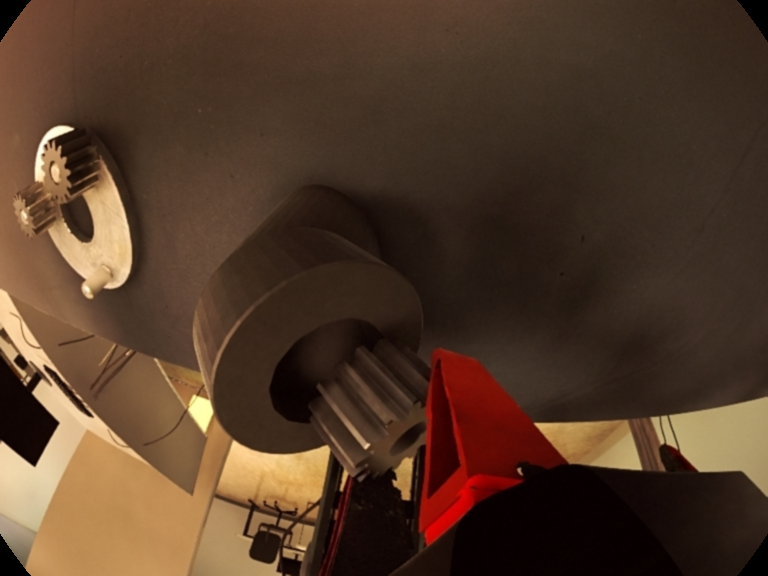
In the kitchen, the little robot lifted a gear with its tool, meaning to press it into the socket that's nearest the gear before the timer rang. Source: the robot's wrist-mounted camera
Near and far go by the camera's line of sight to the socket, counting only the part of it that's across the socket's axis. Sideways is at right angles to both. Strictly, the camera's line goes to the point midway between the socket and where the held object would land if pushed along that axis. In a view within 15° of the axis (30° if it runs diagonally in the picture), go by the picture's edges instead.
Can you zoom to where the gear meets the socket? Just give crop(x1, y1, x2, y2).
crop(230, 240, 480, 490)
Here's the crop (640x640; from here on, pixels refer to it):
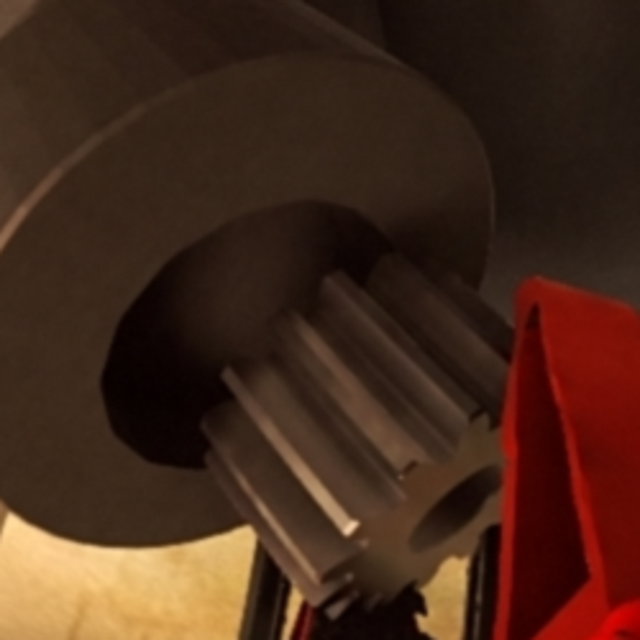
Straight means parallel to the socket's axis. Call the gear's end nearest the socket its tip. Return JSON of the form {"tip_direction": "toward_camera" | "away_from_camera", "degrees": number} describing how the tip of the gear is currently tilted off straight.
{"tip_direction": "toward_camera", "degrees": 4}
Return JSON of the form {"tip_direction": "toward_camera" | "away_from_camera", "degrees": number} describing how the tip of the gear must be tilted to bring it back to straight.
{"tip_direction": "away_from_camera", "degrees": 4}
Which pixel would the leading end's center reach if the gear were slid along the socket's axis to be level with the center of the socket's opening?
(324, 363)
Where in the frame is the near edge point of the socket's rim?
(178, 251)
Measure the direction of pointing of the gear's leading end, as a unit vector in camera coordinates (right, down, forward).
[-0.61, -0.48, 0.63]
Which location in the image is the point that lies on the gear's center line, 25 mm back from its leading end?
(457, 508)
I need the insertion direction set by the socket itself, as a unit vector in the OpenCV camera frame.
[-0.60, -0.42, 0.68]
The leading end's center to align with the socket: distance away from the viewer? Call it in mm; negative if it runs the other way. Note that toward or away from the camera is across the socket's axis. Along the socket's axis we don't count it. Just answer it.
-11
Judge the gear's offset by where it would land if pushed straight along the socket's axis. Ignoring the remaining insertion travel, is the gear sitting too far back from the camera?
Yes.
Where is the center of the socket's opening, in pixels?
(262, 348)
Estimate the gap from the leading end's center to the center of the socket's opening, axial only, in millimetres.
3 mm
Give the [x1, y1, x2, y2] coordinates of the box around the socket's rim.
[102, 199, 398, 469]
